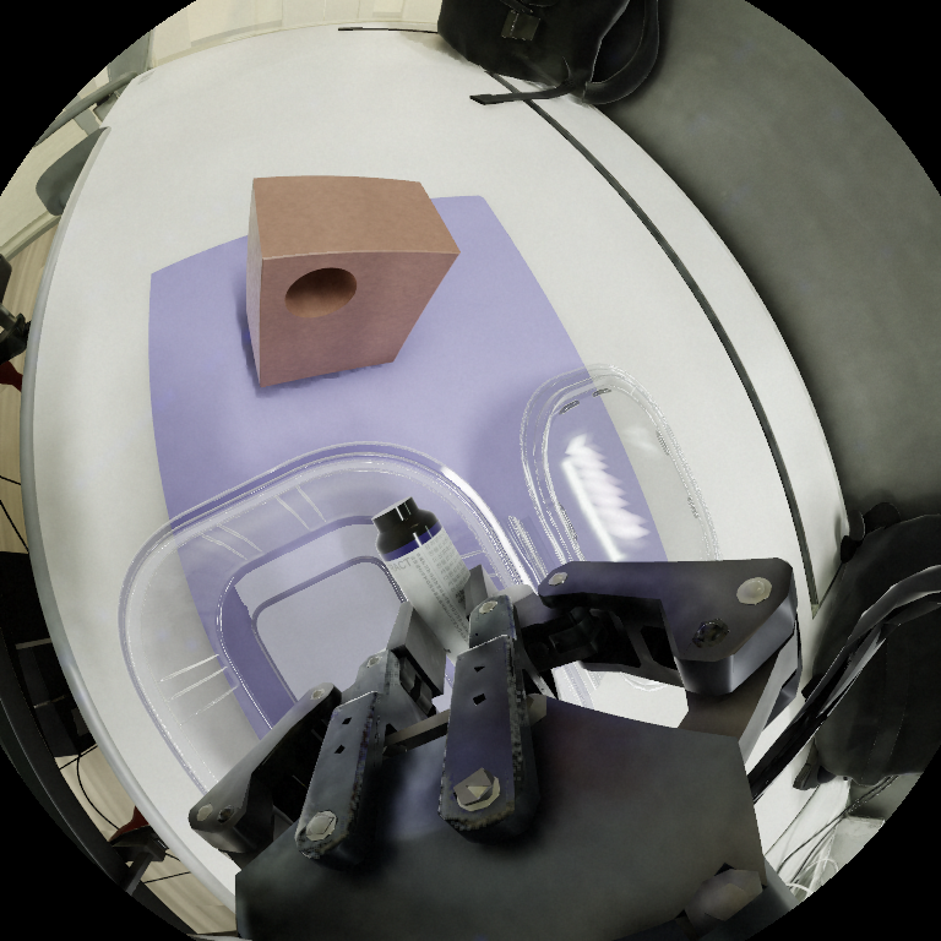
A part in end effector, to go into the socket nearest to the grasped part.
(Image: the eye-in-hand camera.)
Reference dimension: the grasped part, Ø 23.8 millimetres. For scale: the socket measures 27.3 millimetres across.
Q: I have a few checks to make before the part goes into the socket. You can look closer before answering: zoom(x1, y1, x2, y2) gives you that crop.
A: zoom(80, 180, 620, 720)
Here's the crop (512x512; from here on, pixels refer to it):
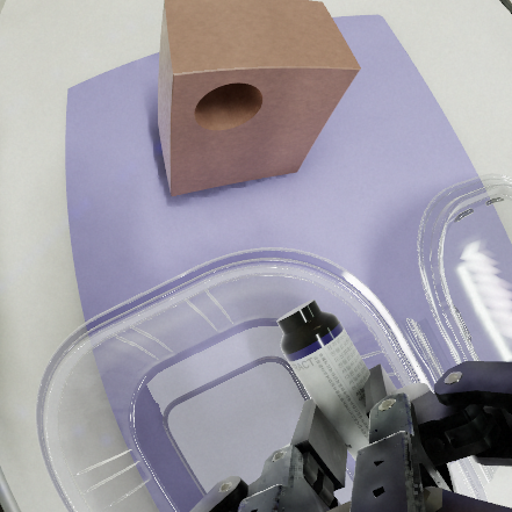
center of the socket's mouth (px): (228, 108)
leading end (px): (295, 310)
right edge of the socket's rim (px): (262, 97)
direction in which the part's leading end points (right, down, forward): [-0.48, -0.87, -0.10]
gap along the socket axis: 80 mm
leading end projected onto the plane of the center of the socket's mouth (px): (234, 131)
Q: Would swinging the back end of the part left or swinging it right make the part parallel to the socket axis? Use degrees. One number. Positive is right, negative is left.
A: -9
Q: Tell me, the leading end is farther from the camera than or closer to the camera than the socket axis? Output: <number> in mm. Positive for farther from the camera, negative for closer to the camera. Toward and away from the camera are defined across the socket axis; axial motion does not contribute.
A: 16
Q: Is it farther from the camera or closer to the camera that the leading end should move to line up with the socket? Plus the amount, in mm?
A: 16 mm closer
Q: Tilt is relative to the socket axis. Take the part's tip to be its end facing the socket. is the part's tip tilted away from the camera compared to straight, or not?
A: no
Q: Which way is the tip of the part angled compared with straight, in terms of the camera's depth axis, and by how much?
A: Toward the camera, 10°
